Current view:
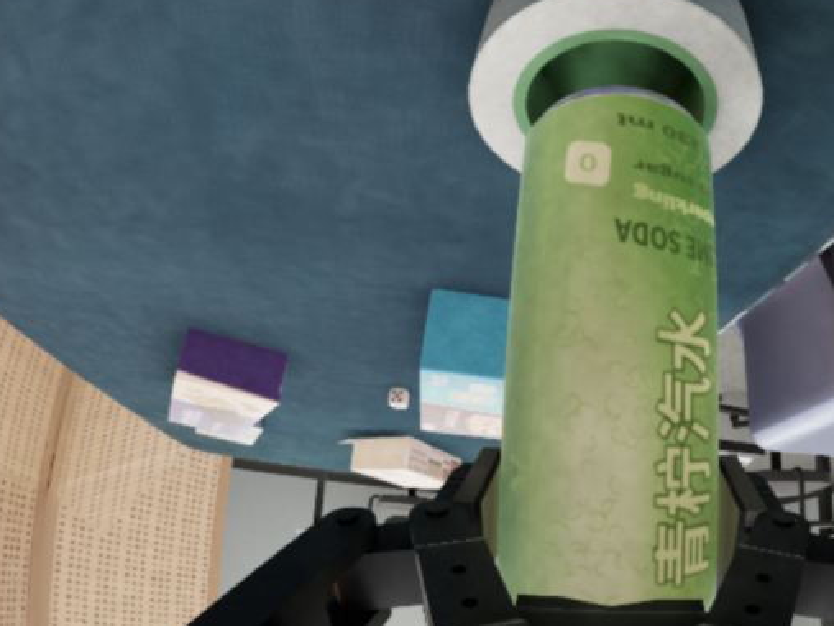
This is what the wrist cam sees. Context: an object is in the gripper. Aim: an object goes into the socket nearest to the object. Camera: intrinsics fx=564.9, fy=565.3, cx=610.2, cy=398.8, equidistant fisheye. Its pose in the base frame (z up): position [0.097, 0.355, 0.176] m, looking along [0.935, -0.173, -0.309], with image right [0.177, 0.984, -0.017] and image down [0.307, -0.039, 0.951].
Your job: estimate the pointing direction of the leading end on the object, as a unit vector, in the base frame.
[-0.15, 0.04, -0.99]
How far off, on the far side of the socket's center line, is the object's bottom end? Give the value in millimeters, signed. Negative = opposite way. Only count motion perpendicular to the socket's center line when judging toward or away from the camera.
-1
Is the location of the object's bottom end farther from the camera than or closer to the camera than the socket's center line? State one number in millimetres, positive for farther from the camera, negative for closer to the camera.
-1
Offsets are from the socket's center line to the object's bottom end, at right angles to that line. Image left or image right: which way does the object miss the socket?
Image right
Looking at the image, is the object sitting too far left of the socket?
No
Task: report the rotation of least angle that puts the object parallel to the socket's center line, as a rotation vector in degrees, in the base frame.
[-2, -9, 0]
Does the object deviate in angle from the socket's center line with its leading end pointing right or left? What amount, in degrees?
0°
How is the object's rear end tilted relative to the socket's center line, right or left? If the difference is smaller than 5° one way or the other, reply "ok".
ok
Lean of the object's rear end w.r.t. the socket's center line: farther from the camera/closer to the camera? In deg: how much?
9° farther
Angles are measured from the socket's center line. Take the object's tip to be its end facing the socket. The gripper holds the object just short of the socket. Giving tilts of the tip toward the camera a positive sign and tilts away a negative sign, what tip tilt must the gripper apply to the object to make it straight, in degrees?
-9°
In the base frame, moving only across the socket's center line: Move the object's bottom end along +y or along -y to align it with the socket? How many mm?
1 mm -y
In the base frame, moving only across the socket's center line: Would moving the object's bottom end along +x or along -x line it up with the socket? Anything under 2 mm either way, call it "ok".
ok
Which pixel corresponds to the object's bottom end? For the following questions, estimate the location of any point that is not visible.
(617, 135)
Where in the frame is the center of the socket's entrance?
(615, 110)
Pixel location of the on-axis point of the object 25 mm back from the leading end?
(616, 203)
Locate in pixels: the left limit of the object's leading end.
(537, 135)
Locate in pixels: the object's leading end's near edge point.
(618, 83)
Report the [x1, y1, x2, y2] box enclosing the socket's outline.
[525, 40, 705, 166]
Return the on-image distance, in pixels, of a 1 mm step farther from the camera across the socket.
2.2
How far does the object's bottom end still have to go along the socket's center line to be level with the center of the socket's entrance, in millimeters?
12 mm
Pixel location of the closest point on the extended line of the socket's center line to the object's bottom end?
(614, 136)
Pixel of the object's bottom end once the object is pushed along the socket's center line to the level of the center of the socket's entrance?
(618, 109)
